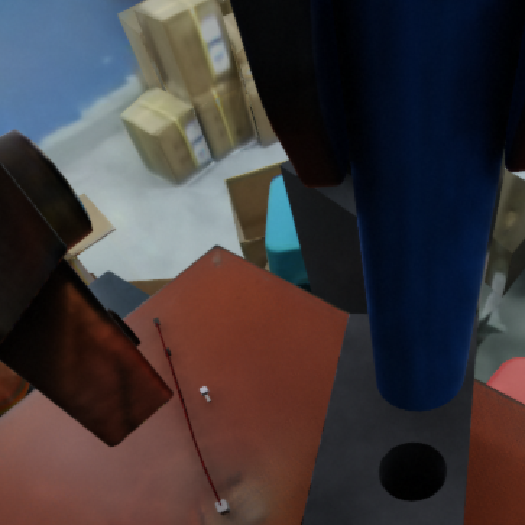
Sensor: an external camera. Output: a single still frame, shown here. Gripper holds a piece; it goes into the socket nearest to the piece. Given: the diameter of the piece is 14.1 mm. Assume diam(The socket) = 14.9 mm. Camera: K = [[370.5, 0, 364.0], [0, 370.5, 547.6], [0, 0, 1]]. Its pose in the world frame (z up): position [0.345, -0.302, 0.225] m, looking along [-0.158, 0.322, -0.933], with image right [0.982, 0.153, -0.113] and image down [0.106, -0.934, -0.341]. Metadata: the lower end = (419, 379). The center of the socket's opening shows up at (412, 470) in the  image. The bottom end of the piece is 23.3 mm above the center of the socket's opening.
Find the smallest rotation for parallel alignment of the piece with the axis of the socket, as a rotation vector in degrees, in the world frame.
[0, 0, 0]

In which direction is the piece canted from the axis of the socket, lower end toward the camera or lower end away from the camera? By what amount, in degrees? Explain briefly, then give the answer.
If it were straight, the piece would be seen about 44° from end-on
It's seen about 44° from end-on
Its rear end leans 44 - 44 = 0°
Answer: 0°

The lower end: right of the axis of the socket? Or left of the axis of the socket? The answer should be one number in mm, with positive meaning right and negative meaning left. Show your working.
Lower end at (419, 379), socket at (412, 470)
Gap along the axis ≈ 23.3 mm
Pushed straight in, it lands at (416, 459)
Its miss has a component of 4.1 px right
Scale that way ≈ 4.55 px/mm
Offset = 4.1 / 4.55 = 0.9 mm
Answer: 0.9

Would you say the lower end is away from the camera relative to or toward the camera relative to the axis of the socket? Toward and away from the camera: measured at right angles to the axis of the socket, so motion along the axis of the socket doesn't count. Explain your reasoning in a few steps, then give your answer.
Lower end at (419, 379), socket at (412, 470)
Gap along the axis ≈ 23.3 mm
Pushed straight in, it lands at (416, 459)
Its miss has a component of 10.9 px away from the camera
Scale that way ≈ 3.9 px/mm
Offset = 10.9 / 3.9 = 2.8 mm
Answer: away

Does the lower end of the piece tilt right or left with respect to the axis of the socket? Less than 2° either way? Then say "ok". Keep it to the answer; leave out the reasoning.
ok

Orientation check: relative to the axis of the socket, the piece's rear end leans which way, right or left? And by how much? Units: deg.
0°

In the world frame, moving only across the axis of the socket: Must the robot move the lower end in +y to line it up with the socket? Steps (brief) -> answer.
Move right ≈ -0.9 mm, along [1.00, 0.09, 0.00]
Move away from the camera ≈ -2.8 mm, along [-0.09, 1.00, 0.00]
y: -0.9 × 0.09 + -2.8 × 1.0 = -2.9 mm
Answer: no

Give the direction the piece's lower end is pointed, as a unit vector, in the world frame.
[0.01, 0.00, -1.00]
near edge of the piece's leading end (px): (418, 415)
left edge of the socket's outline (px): (378, 470)
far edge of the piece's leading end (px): (420, 347)
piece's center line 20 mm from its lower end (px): (423, 245)
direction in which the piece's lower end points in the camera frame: [0.12, 0.34, 0.93]
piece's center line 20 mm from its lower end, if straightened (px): (424, 245)
